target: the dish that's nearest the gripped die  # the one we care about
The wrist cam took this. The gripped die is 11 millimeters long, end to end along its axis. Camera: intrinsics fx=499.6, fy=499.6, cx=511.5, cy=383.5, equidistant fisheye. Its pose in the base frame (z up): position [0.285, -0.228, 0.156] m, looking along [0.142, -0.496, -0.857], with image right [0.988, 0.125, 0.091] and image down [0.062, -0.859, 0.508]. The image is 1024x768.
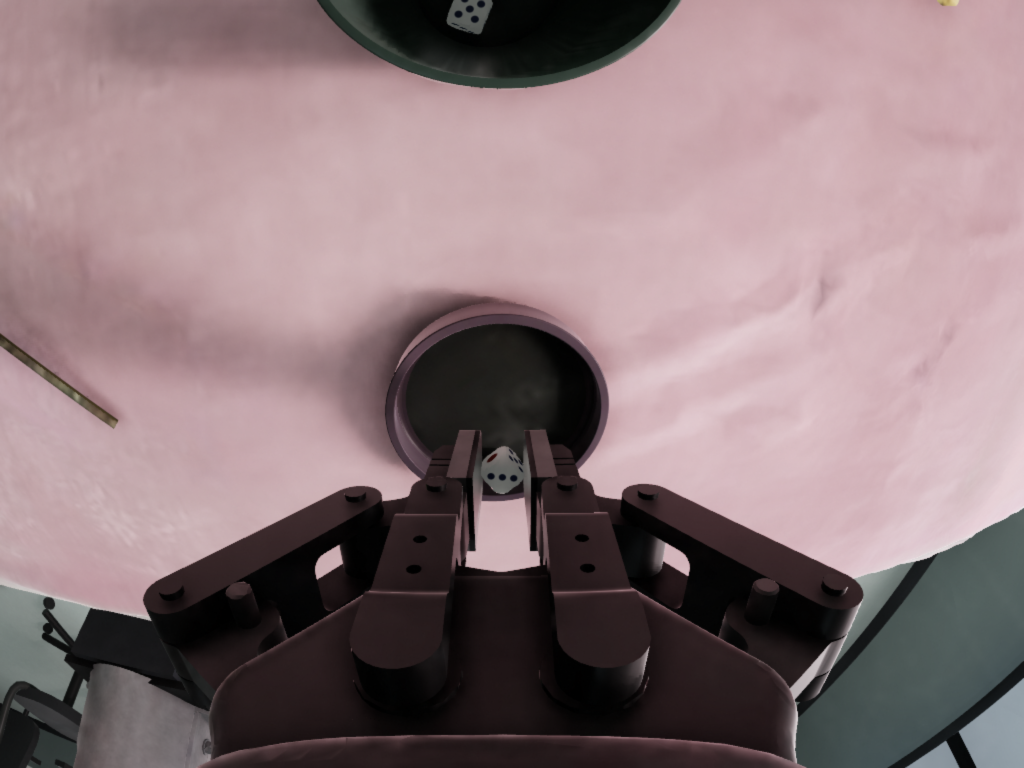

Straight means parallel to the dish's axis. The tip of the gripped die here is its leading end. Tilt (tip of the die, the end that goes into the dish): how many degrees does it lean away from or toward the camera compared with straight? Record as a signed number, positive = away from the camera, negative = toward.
16°
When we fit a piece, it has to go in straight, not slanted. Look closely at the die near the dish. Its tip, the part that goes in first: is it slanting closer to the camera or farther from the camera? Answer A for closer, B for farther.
B
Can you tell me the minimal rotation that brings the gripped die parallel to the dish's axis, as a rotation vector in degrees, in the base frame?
[14, 7, 0]
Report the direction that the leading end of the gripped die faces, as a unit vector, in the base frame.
[0.12, -0.25, -0.96]
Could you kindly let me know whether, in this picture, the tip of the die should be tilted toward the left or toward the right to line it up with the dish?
The tip should be tilted toward the left.
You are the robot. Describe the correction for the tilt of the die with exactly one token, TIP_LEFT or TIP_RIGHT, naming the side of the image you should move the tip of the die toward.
TIP_LEFT
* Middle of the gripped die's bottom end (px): [503, 462]
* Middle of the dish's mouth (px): [498, 419]
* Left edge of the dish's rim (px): [396, 431]
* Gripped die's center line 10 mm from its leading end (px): [502, 476]
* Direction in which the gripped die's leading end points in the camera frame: [0.00, -0.27, 0.96]
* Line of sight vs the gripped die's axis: 25°
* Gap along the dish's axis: 24 mm
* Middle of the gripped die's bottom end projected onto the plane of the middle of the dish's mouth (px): [498, 421]
